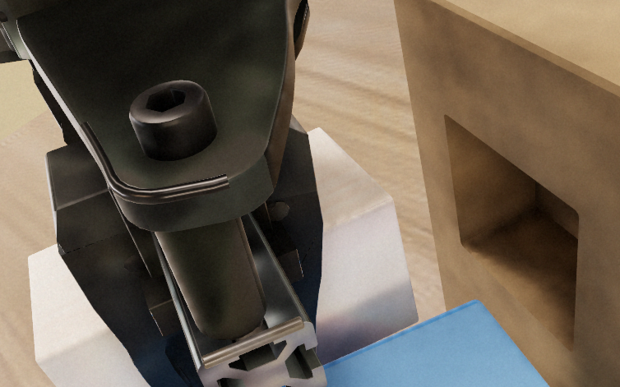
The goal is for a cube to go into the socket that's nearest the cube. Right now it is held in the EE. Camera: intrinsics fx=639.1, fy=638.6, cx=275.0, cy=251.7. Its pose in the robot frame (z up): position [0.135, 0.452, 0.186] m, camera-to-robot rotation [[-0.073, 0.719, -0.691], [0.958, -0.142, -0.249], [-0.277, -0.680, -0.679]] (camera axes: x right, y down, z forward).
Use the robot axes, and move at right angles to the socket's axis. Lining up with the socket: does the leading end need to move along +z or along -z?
-z

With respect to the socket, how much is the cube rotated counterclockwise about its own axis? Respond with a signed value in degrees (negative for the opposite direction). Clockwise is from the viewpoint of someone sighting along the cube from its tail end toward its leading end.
3.0

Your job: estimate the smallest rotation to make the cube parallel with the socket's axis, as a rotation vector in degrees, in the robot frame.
[1, 1, 0]

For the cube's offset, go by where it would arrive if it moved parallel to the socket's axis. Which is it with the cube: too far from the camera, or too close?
Too far from the camera, 8.0 mm.

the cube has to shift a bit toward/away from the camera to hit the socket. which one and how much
toward, 8.0 mm

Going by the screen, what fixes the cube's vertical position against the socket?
Bring it lower

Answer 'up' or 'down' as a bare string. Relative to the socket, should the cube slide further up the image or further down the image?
down

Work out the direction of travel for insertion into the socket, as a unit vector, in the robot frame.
[-0.45, 0.90, 0.00]

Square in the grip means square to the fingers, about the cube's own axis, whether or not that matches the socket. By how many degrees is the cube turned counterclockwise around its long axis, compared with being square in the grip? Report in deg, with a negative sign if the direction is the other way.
6.1

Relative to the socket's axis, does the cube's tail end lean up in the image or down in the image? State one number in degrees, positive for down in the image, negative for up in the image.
-1.1

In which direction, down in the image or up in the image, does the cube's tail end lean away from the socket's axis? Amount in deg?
up, 1.1°

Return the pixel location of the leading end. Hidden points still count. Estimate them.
x=369, y=222

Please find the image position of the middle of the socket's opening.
x=507, y=232

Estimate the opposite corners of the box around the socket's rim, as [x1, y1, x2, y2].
[443, 112, 579, 354]

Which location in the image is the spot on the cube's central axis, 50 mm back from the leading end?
x=122, y=340

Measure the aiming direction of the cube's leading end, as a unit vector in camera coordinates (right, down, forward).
[0.90, -0.43, 0.10]

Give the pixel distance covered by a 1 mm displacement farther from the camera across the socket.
2.4

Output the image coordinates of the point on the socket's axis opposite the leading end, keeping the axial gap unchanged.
x=412, y=281

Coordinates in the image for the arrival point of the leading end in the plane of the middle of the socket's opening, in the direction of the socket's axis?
x=457, y=177
